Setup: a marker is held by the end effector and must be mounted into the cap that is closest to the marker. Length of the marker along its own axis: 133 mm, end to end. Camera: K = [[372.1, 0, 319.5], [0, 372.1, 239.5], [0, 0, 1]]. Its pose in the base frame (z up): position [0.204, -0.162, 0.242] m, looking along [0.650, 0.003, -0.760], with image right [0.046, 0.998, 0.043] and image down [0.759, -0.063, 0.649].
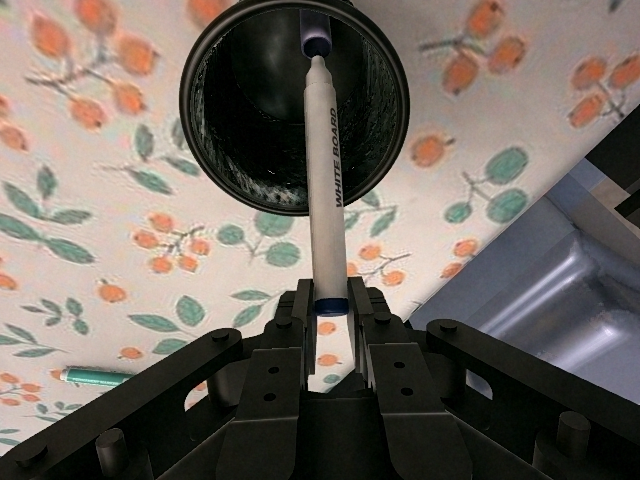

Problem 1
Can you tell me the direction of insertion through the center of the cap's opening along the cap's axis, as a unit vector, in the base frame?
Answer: [-0.53, 0.00, -0.85]
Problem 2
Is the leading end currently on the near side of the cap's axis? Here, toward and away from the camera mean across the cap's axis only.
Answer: yes
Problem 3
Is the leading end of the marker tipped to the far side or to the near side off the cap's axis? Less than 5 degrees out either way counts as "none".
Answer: none
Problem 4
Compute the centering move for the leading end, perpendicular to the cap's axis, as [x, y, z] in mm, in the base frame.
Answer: [1.6, -0.1, -1.0]
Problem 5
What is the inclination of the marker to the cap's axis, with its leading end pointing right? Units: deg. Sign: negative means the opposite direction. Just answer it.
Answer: 1
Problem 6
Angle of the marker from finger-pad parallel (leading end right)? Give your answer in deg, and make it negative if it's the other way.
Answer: 0
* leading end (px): (317, 51)
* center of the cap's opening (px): (316, 48)
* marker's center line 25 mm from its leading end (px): (319, 91)
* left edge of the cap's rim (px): (303, 49)
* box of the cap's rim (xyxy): [303, 37, 329, 58]
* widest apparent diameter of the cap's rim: 26 px
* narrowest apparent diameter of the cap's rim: 21 px
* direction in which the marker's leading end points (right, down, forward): [-0.05, -0.95, 0.32]
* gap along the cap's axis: 3.5 mm
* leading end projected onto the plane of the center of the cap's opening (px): (316, 45)
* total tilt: 2 degrees
